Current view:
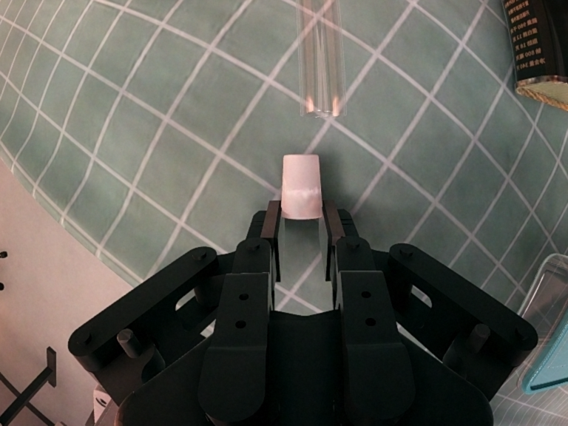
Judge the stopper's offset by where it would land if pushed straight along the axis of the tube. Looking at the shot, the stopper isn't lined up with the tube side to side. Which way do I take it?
Right

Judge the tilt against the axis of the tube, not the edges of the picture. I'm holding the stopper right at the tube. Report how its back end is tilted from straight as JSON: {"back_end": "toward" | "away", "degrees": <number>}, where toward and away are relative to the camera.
{"back_end": "toward", "degrees": 4}

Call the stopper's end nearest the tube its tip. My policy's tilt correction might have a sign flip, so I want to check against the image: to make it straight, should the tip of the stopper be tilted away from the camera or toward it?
The tip should be tilted toward the camera.
